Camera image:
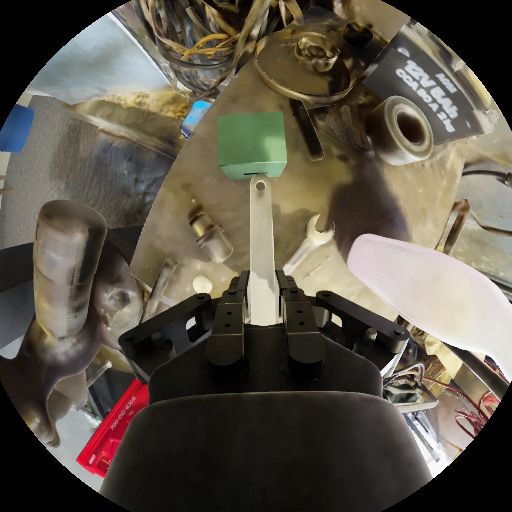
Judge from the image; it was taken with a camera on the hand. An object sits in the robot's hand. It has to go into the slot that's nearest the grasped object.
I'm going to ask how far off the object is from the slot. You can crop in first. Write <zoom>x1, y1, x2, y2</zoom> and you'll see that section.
<zoom>200, 150, 300, 250</zoom>
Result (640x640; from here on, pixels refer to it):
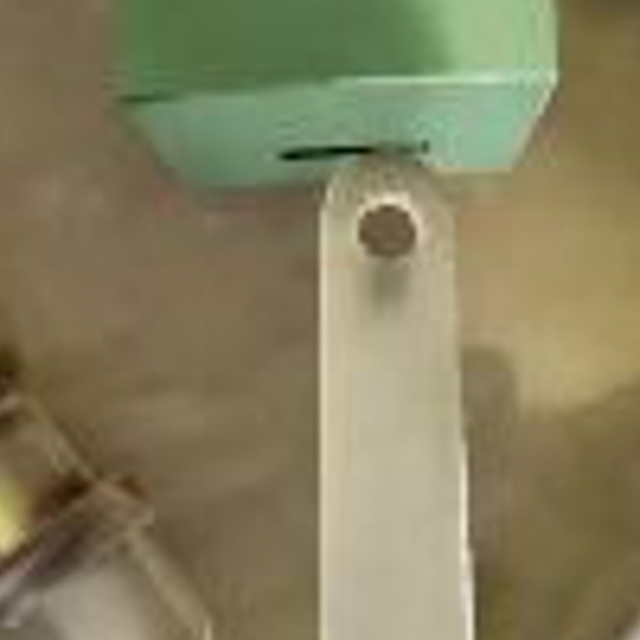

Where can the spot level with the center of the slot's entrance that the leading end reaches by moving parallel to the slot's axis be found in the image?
(384,141)

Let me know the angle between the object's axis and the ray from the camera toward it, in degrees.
77°

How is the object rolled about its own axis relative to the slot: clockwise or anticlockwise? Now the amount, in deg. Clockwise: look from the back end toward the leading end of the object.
clockwise, 1°

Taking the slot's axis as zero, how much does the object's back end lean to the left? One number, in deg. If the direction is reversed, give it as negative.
2

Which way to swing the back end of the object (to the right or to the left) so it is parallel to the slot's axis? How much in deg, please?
right, 2°

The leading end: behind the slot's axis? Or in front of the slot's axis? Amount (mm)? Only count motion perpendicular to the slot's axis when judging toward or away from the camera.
Can't tell exactly from this view: probably between 18.0 mm in front and 2.0 mm in front. A closer look or another angle would help.

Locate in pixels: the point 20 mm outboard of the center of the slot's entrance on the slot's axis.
(363,311)

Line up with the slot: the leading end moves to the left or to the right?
left

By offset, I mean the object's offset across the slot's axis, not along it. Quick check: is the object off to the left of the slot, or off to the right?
It's off to the right.

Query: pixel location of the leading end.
(384,150)

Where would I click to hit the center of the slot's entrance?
(354,151)

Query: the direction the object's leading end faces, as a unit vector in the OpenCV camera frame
[-0.03, -0.98, -0.19]

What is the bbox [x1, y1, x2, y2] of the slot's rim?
[277, 142, 432, 160]

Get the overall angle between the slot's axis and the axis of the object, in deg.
2°
